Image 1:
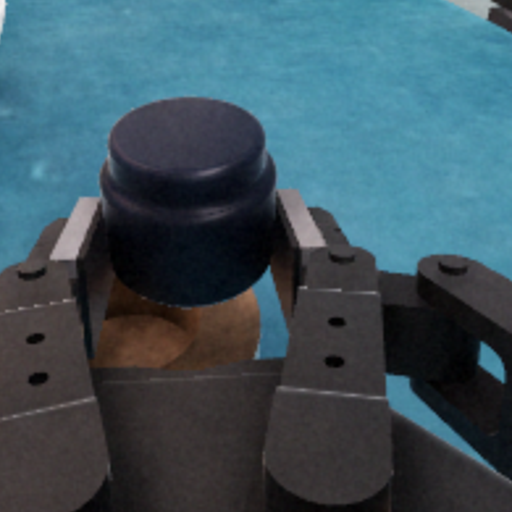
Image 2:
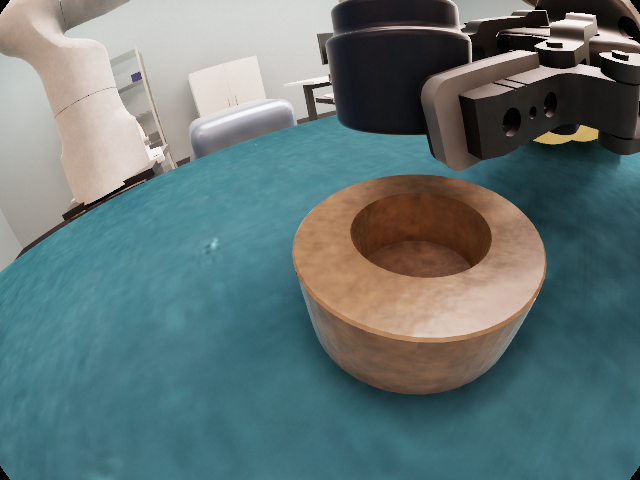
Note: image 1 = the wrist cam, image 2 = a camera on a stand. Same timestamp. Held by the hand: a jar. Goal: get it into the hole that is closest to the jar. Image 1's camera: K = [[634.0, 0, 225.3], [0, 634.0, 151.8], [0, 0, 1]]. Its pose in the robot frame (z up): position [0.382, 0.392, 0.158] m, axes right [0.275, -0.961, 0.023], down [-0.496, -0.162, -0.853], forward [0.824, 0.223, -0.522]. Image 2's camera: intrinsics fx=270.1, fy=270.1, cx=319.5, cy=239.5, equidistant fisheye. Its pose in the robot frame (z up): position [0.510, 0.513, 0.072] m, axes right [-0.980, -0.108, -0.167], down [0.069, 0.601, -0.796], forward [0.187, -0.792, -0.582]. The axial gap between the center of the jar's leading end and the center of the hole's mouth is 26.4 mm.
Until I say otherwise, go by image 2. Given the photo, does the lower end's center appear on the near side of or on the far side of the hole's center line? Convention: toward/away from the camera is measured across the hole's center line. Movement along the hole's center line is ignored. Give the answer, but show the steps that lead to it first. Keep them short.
Image 2: lower end at (404, 118), hole at (421, 226)
Image 1: lower end at (191, 251), hole at (126, 315)
Let g be the gap along the axis, d the offset away from image 2's camera, and s the offset to the right in image 2
s ≈ -4.9 mm
In image 2 it looks 31.8 mm out along the axis: 0.83 g + 0.56 d + 0.02 s = 31.8
In image 1 it looks 13.3 mm out along the axis: 0.7 g - 0.44 d - 0.56 s = 13.3
Solving: g = 26.3 mm, d = 17.9 mm
So: far side
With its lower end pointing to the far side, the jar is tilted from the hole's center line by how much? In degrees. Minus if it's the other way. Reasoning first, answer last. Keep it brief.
If it were straight, the jar would be seen about 78° from end-on
It's seen about 77° from end-on
Its back end leans 78 - 77 = 1° to the near side, so its lower end points to the far side
So: 1
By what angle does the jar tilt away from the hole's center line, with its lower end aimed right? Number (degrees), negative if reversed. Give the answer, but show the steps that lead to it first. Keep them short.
Lower end at (404, 118)
30 mm back along its center line: (395, 19)
If it were straight, that would be at (393, 20)
The difference has a component of 2.4 px right
At about 3.6 px/mm, that's 2.4 / 3.6 = 0.7 mm
Its back end leans asin(0.7 / 30) = 1° that way, so its lower end points left
So: -1
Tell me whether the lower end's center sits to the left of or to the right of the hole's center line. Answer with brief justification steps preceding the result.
Lower end at (404, 118), hole at (421, 226)
Gap along the axis ≈ 26.4 mm
Pushed straight in, it lands at (406, 195)
Its miss has a component of 15.5 px left
Scale that way ≈ 3.16 px/mm
Offset = 15.5 / 3.16 = 4.9 mm
So: left
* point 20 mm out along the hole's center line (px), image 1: (121, 259)
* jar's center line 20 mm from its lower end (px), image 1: (189, 185)
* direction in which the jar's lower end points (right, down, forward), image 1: [0.00, 0.85, 0.53]
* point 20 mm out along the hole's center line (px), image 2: (423, 158)
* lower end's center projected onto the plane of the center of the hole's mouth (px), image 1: (192, 327)
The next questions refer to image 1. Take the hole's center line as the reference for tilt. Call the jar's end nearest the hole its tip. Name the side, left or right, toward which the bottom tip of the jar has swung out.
right
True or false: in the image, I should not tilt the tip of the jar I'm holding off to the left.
False
